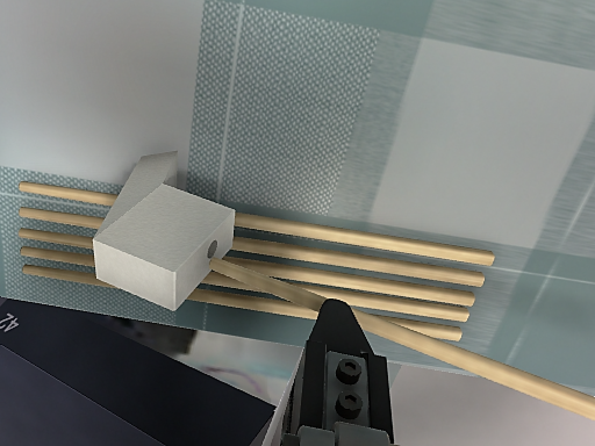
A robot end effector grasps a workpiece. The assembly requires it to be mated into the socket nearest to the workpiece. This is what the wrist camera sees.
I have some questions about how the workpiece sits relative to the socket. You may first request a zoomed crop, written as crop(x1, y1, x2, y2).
crop(180, 210, 310, 340)
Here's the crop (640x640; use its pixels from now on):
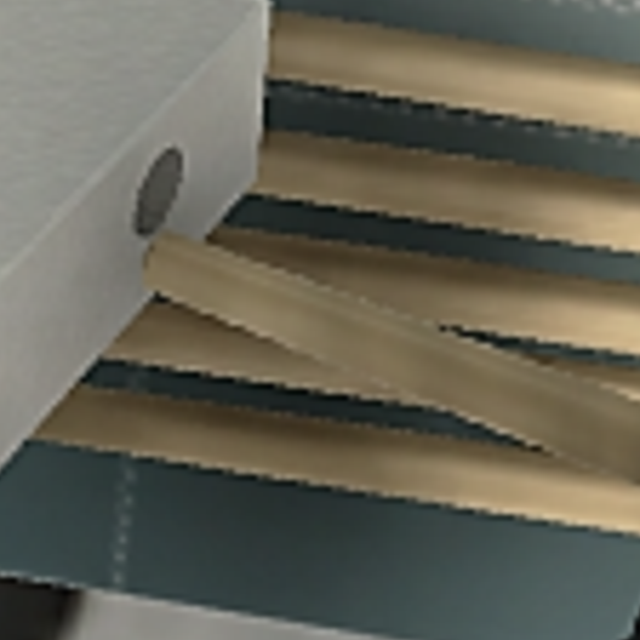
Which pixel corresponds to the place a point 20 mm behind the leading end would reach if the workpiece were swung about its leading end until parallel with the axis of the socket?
[428, 366]
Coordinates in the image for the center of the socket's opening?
[158, 191]
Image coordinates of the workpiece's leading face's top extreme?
[160, 226]
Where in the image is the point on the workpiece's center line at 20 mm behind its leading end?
[434, 365]
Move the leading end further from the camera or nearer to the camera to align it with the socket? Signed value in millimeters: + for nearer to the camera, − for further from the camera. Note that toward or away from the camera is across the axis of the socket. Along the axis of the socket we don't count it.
-2.8
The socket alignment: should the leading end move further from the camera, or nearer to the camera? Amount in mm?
further, 2.8 mm
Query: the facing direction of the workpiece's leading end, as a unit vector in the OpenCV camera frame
[-0.93, -0.33, 0.17]
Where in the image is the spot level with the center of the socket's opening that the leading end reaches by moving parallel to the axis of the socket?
[120, 245]
